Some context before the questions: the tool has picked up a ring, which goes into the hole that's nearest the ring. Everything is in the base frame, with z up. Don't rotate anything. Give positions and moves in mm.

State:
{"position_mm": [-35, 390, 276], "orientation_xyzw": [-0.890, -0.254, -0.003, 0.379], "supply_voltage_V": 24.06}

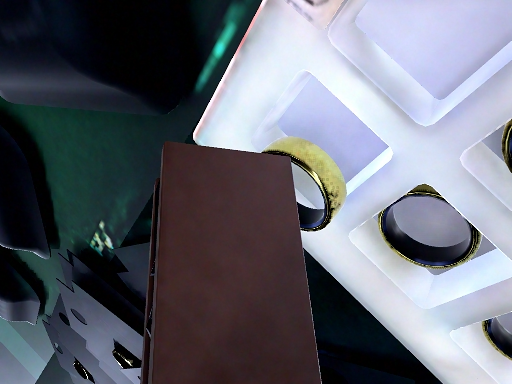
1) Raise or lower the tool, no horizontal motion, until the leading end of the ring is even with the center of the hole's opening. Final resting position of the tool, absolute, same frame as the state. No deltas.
[-35, 390, 273]
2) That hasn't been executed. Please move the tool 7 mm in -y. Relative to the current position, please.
[0, -7, 0]
